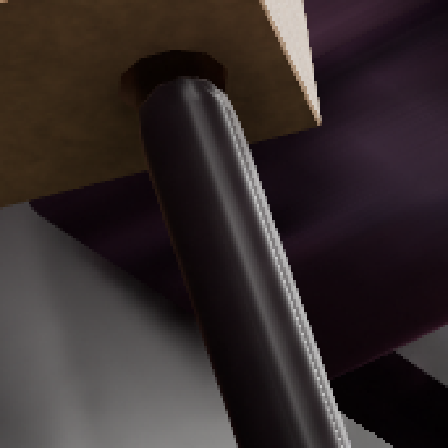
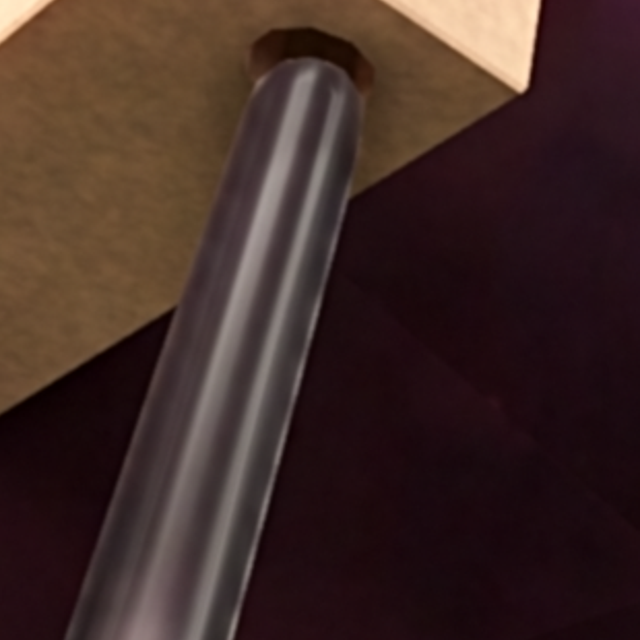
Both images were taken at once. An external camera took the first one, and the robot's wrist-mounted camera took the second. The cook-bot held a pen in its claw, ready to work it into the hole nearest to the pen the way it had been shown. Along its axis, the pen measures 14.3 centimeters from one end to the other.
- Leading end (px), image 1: [180, 105]
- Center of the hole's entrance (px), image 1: [172, 83]
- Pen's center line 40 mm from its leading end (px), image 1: [286, 424]
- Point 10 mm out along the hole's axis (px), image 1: [185, 175]
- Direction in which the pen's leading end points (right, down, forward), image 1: [-0.23, -0.67, 0.71]
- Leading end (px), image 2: [312, 95]
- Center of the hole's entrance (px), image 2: [309, 71]
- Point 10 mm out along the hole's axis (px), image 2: [285, 177]
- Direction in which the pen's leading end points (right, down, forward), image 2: [0.17, -0.56, 0.81]
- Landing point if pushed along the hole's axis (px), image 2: [317, 73]
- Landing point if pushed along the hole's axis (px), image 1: [177, 85]
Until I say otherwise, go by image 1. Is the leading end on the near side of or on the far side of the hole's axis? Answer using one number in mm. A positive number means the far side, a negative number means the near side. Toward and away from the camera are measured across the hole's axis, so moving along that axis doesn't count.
0.5
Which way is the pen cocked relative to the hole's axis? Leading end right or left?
Left
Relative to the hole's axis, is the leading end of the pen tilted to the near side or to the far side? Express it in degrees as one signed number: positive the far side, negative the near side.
9.9
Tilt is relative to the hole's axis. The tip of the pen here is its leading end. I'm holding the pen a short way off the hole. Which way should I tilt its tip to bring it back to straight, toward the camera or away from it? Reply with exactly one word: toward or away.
toward
